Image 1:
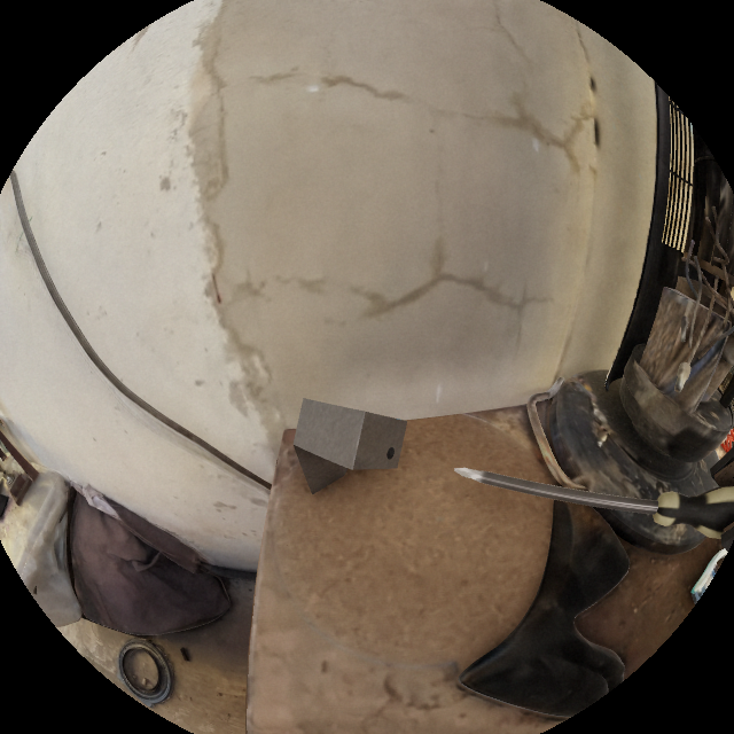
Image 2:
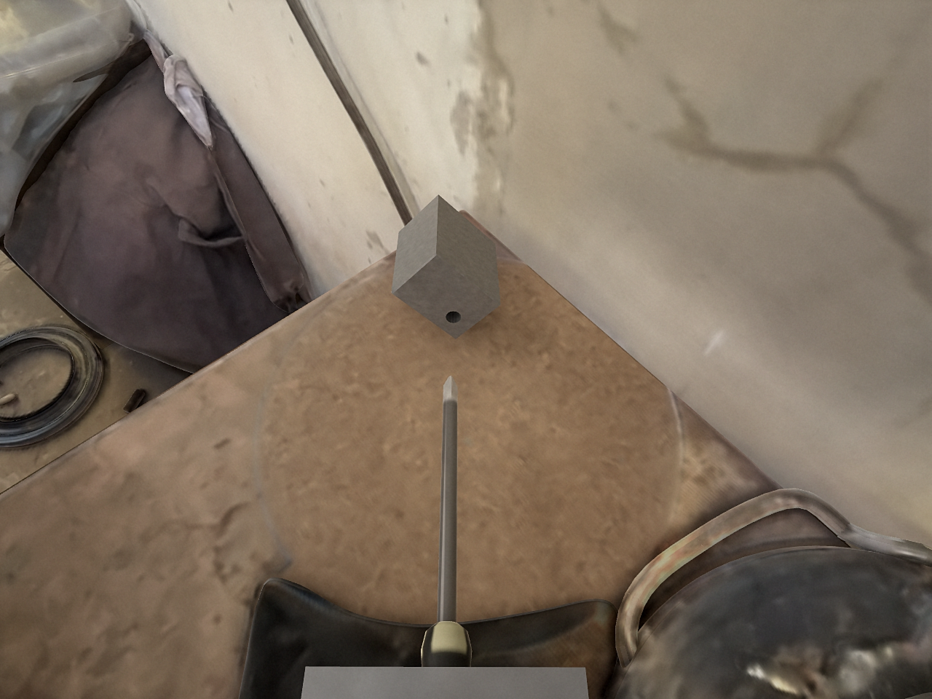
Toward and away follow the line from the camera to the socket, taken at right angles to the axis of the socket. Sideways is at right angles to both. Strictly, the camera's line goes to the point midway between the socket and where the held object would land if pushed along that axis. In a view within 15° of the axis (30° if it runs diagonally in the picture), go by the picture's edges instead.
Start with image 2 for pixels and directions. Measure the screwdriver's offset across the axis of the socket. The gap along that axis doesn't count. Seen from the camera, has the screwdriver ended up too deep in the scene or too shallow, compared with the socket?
Too shallow
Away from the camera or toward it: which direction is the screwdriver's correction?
Away from the camera.
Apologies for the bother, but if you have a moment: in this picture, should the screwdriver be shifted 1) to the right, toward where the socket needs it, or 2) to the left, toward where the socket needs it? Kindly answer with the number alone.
1
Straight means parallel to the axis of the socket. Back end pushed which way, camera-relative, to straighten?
Toward the camera.
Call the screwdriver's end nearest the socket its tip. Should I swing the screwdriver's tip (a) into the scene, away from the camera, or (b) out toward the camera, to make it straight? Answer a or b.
a
